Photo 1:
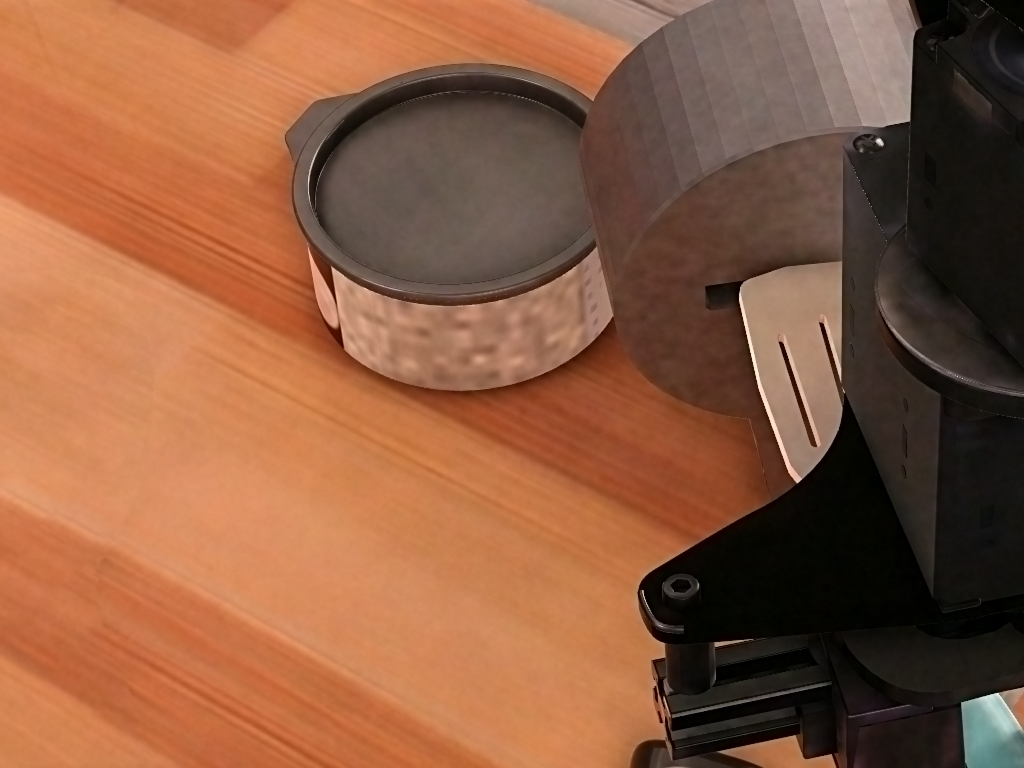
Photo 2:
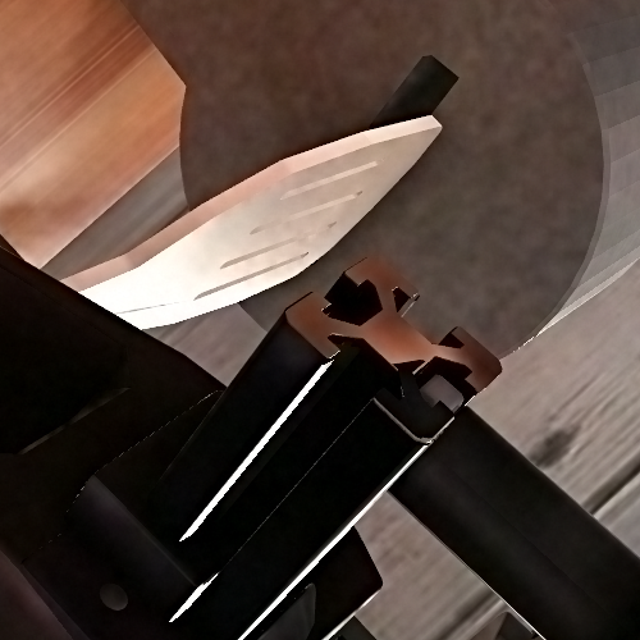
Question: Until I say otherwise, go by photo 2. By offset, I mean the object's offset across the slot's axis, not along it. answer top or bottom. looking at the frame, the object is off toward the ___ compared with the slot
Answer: bottom

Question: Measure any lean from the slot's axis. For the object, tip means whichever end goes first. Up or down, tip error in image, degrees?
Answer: Down 1.6°

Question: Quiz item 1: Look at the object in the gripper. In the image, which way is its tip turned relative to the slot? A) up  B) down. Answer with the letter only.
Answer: B

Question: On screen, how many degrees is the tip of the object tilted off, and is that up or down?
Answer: 1.6°, down

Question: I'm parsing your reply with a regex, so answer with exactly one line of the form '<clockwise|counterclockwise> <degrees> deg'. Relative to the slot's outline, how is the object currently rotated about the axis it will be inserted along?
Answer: clockwise 5.4 deg

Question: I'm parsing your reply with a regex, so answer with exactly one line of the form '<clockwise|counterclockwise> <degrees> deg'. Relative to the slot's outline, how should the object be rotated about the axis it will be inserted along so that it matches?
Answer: counterclockwise 5.4 deg
